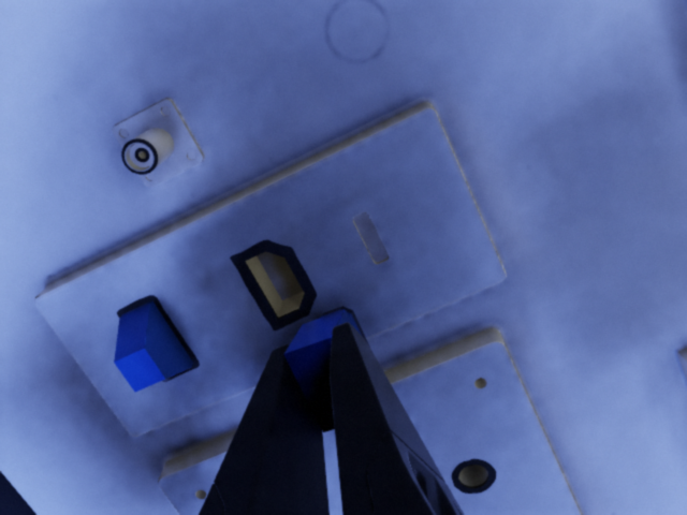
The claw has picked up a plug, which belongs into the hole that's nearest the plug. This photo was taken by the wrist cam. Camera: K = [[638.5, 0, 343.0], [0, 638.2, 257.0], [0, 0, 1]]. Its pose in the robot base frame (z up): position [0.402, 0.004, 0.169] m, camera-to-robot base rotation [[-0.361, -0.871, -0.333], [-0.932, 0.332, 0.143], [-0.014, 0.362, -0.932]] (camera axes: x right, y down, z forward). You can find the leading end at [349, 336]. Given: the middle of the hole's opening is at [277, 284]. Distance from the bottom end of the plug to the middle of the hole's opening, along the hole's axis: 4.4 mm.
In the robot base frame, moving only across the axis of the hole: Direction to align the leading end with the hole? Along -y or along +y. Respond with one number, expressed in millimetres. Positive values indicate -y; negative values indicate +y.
-13.1
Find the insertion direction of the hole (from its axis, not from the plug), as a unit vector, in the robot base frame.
[0.00, 0.00, -1.00]
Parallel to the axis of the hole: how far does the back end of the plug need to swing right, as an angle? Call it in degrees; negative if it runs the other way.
11.1
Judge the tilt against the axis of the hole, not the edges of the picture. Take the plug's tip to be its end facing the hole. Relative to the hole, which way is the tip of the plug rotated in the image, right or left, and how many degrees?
Right, 11.1 degrees
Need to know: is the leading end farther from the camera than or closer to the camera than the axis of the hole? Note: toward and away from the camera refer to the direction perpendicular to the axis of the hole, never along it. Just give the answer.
Farther
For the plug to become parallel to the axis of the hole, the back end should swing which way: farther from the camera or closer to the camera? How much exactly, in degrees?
1.5 degrees farther
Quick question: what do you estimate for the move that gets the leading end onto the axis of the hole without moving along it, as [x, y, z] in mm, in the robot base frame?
[18.8, 13.1, 0.0]
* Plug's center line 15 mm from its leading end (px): [337, 362]
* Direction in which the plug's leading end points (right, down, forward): [0.20, -0.31, 0.93]
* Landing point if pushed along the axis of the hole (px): [349, 328]
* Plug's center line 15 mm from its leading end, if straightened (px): [349, 365]
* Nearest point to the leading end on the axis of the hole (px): [275, 291]
